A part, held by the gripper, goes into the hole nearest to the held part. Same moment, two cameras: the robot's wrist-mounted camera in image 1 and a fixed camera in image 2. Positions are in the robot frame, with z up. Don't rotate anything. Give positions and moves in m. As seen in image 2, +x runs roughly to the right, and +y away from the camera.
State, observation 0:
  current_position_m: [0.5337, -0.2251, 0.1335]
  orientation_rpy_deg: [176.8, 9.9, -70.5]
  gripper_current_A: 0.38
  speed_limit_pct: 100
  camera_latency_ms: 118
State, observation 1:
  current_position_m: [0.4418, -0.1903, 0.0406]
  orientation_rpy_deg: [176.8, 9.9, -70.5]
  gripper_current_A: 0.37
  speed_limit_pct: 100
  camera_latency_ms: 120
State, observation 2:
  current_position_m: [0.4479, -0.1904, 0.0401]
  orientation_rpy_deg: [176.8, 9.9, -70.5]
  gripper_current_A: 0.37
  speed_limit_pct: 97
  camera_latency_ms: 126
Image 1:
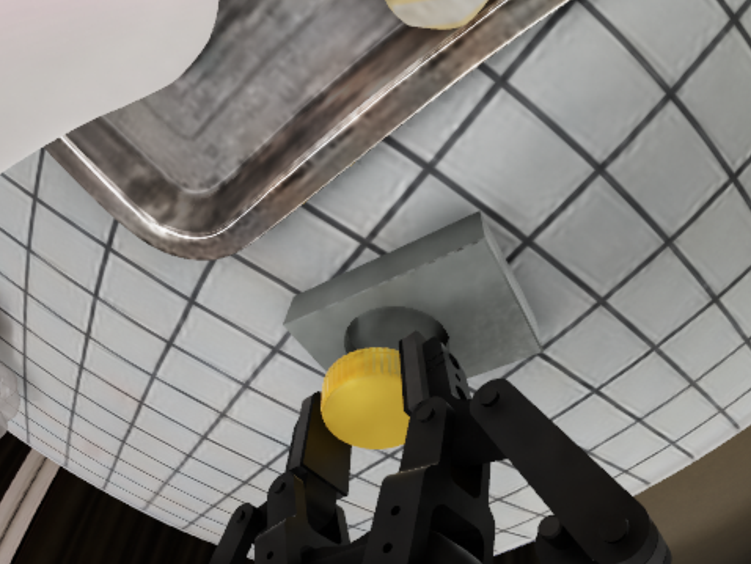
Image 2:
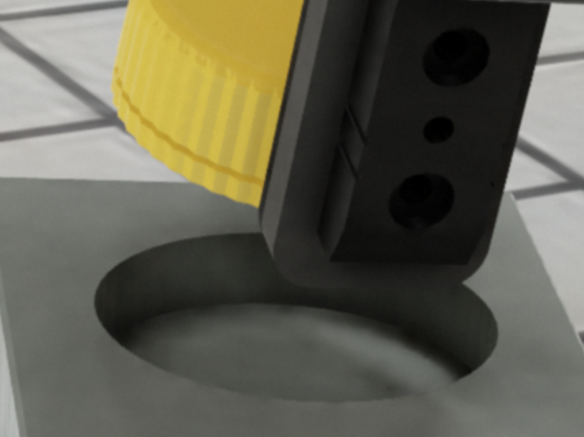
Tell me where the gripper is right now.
[0.4479, -0.1904, 0.0401]

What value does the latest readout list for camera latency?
126 ms

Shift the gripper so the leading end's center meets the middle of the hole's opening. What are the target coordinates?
[0.4496, -0.1971, 0.0210]

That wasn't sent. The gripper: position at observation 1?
[0.4418, -0.1903, 0.0406]

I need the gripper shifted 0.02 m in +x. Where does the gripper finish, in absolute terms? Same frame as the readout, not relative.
[0.4679, -0.1904, 0.0401]
